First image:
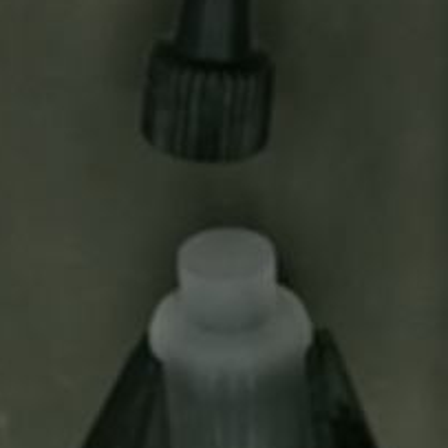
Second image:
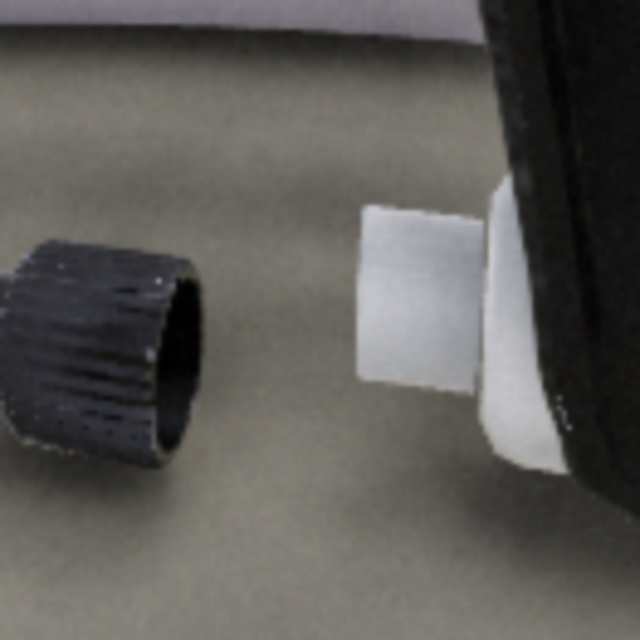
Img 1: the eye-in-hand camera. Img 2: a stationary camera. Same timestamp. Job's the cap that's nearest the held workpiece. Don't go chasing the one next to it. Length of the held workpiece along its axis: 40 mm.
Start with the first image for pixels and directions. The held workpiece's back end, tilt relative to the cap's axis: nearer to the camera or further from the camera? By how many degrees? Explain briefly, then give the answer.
Leading end at (225, 253)
30 mm back along its center line: (235, 428)
If it were straight, that would be at (206, 428)
The difference has a component of 1.2 px further from the camera
At about 4.81 px/mm, that's 1.2 / 4.81 = 0.2 mm
Its back end leans asin(0.2 / 30) = 0° that way
=> 0°
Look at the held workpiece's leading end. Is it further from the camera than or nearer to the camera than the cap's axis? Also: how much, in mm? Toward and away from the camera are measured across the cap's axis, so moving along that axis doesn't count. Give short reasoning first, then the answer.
The first image: leading end at (225, 253), cap at (204, 136)
The second image: leading end at (361, 292), cap at (178, 365)
Let g be the gap along the axis, d the offset away from the first image's camera, and s the offset to the right in the first image
s ≈ 4.1 mm
In the first image it looks 14.1 mm out along the axis: 0.9 g - 0.44 d + 0.01 s = 14.1
In the second image it looks -7.5 mm across the axis (down is positive): 0.75 d - 0.67 s = -7.5
Solving: g = 12.5 mm, d = -6.3 mm
=> 6.3 mm nearer
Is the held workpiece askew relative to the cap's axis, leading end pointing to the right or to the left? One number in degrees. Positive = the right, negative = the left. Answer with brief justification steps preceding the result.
Leading end at (225, 253)
30 mm back along its center line: (235, 428)
If it were straight, that would be at (206, 428)
The difference has a component of 29.0 px to the right
At about 7.11 px/mm, that's 29.0 / 7.11 = 4.1 mm
Its back end leans asin(4.1 / 30) = 8° that way, so its leading end points to the left
=> -8
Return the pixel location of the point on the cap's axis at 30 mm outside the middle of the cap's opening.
(186, 329)
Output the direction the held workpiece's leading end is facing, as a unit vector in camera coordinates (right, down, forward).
[-0.03, -0.91, -0.40]
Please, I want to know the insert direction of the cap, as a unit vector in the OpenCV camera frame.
[0.11, -0.91, -0.39]
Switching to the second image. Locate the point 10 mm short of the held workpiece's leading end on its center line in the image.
(504, 310)
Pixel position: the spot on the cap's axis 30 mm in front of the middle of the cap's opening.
(592, 458)
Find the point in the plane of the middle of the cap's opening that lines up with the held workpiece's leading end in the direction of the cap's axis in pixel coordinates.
(188, 260)
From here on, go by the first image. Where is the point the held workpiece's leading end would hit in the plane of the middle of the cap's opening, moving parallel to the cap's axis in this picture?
(236, 164)
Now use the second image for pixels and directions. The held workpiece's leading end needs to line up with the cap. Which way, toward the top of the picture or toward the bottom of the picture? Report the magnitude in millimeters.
7.6 mm down
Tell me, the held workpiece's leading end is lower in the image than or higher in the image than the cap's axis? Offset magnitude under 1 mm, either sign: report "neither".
higher
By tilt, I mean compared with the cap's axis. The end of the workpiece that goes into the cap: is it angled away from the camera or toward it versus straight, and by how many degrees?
Toward the camera, 6°
